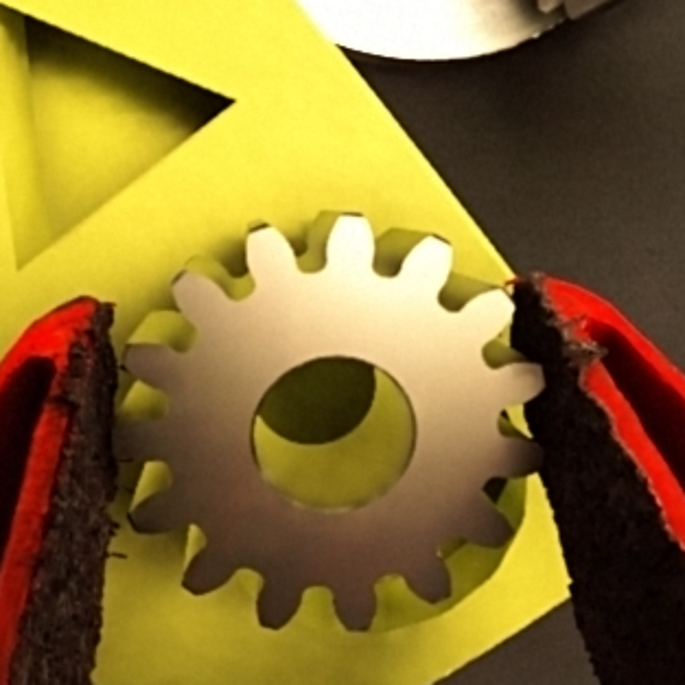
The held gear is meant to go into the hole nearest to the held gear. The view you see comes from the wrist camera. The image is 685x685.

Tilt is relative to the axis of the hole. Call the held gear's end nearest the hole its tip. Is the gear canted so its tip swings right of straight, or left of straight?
Left

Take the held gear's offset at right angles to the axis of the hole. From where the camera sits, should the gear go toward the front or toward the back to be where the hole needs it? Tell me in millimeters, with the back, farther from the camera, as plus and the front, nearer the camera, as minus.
+17.2 mm

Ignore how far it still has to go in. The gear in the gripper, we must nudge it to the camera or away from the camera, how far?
Away from the camera, 17.2 mm.

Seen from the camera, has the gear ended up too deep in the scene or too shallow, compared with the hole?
Too shallow

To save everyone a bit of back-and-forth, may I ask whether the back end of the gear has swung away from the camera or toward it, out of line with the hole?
Toward

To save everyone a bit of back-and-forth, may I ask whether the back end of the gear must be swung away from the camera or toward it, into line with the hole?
Away

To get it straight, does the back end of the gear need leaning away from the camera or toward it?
Away from the camera

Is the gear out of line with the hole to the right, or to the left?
left

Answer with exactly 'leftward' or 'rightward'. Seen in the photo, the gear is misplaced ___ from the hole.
leftward
